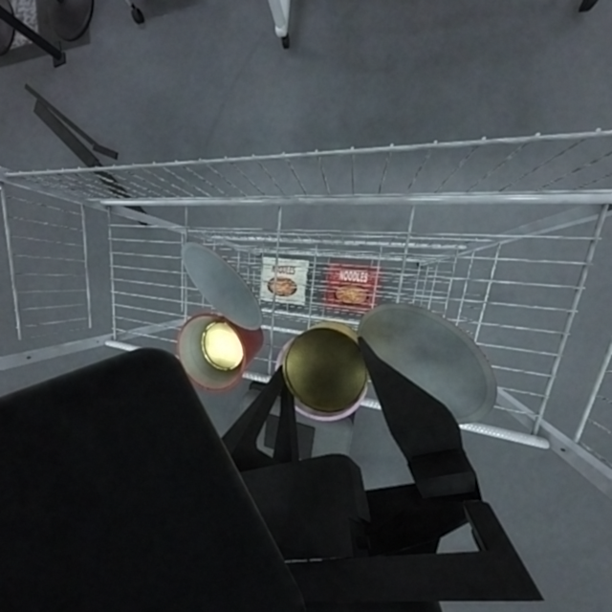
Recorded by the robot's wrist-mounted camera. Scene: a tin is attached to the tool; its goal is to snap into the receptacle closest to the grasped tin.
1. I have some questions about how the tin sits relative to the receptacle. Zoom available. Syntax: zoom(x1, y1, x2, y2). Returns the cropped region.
zoom(230, 210, 480, 460)
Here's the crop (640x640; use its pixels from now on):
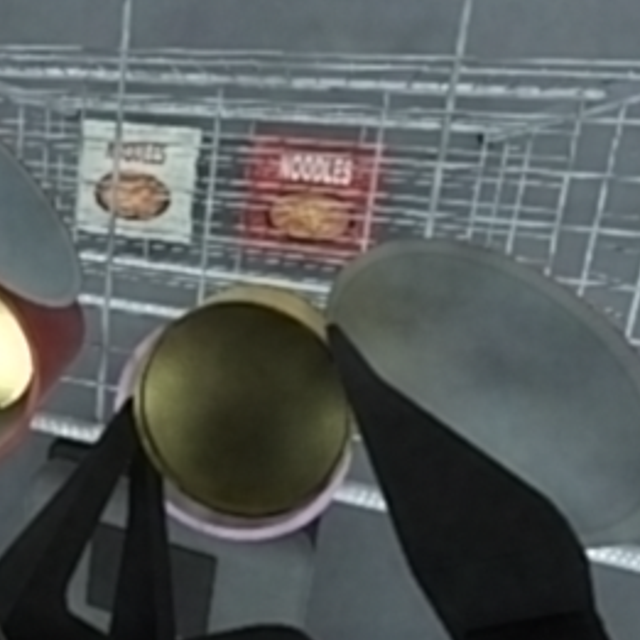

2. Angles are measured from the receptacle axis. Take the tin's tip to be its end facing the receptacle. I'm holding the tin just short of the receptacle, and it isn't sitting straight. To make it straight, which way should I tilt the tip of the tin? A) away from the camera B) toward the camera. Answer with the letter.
B

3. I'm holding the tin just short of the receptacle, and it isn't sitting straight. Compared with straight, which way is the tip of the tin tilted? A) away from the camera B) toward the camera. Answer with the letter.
A

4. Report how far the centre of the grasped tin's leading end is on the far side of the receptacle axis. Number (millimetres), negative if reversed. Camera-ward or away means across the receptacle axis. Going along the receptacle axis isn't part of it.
-30.9

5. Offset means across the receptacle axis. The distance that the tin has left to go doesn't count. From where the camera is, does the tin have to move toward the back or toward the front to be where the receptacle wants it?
back

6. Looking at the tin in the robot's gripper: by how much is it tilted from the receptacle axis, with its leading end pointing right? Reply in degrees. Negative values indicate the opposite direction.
+1.6
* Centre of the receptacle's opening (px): (227, 425)
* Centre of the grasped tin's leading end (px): (256, 368)
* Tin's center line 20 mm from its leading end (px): (248, 387)
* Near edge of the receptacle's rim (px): (262, 326)
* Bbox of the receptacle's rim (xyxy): [124, 318, 341, 528]
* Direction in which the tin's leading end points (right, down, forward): [0.25, -0.05, 0.97]
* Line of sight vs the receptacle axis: 28.9°
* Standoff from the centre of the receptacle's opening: 10.5 mm
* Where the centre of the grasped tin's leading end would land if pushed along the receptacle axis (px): (259, 358)
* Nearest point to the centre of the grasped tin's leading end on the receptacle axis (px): (222, 439)
